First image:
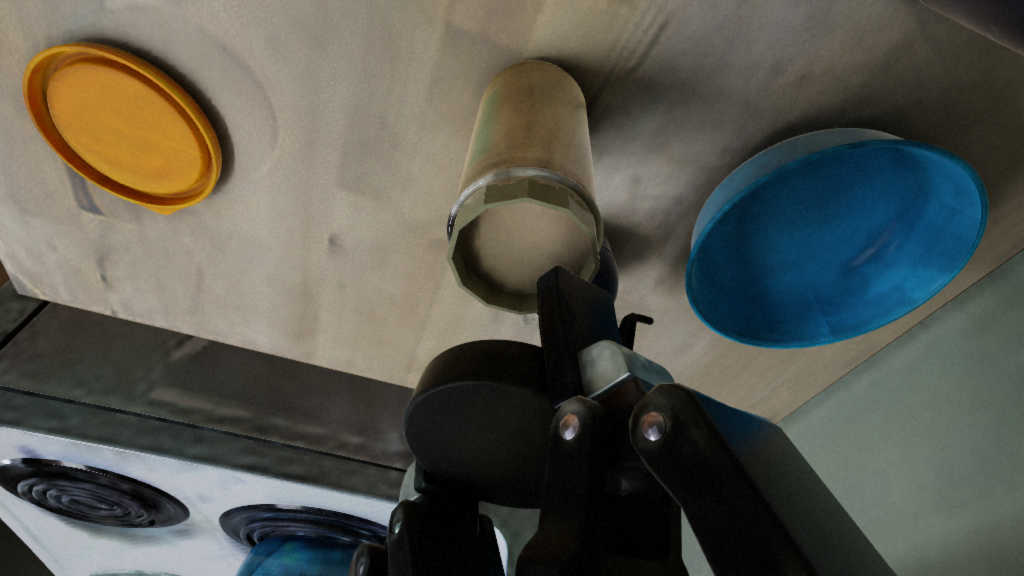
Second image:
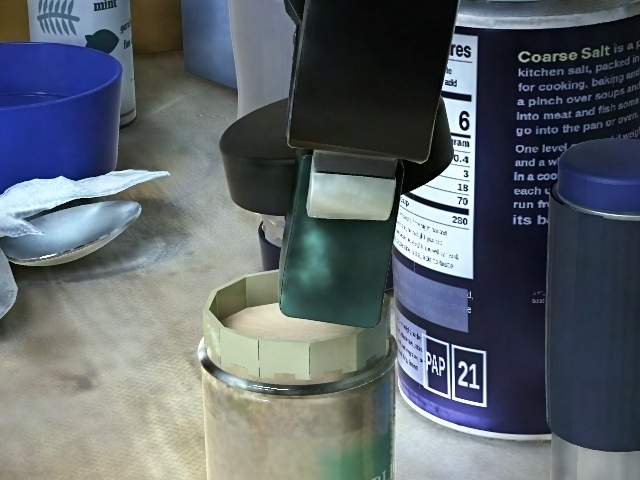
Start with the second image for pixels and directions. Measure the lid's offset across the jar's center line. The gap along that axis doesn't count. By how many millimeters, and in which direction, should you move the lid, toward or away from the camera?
14.7 mm away from the camera

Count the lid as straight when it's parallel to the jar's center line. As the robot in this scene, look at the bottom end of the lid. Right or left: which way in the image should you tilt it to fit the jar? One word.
left

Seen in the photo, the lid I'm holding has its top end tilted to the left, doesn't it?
Yes

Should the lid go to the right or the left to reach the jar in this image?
The left

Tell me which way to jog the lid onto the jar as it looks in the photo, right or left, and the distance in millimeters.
Left, 10.7 millimeters
